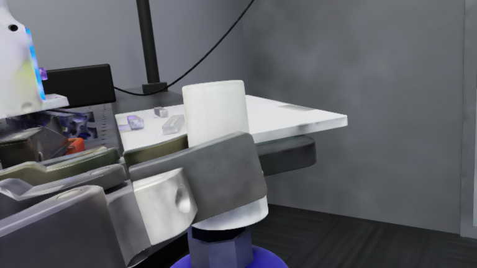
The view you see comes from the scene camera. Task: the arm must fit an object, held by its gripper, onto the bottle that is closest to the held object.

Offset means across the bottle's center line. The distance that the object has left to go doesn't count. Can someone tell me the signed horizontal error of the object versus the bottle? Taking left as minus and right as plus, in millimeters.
+4 mm

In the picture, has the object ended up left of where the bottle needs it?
No

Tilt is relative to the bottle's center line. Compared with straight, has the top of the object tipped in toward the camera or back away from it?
It has tipped 6 degrees back away from the camera.

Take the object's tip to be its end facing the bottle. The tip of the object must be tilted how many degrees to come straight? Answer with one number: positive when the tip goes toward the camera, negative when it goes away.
-6°
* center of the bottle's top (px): (218, 228)
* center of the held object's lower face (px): (228, 215)
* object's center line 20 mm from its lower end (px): (222, 160)
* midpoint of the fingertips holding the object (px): (239, 153)
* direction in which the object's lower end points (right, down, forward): [0.11, 0.99, 0.09]
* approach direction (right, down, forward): [0.10, 0.98, 0.20]
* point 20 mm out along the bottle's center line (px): (212, 174)
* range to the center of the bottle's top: 13.8 cm
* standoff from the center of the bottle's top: 4 mm
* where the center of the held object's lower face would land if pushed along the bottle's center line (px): (229, 226)
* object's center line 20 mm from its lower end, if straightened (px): (222, 161)
